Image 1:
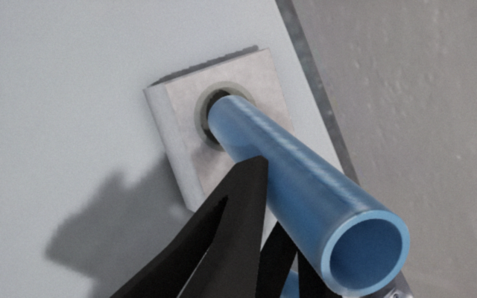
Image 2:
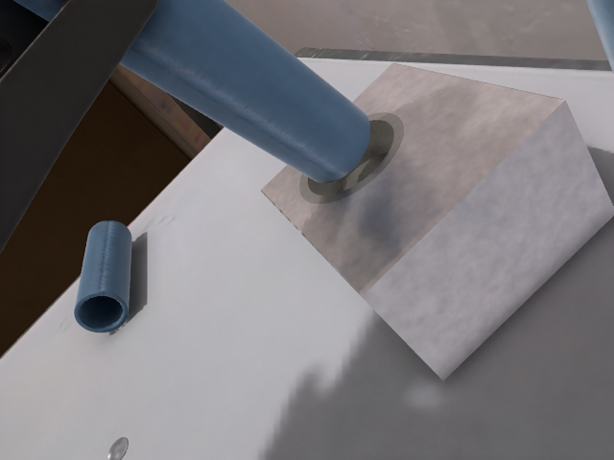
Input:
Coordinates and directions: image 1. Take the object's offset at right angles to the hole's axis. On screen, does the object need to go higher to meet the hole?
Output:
Yes
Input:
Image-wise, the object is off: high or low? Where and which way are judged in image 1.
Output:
Low
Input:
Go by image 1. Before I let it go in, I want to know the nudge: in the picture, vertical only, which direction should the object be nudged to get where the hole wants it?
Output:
Up
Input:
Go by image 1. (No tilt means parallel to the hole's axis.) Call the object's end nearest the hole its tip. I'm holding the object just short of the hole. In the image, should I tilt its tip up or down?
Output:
Down
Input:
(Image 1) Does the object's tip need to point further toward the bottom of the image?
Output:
Yes
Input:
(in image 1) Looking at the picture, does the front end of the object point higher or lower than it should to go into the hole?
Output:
higher
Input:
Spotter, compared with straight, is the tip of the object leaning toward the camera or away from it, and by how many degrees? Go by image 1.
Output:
Away from the camera, 11°
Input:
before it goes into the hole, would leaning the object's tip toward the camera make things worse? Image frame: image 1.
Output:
no
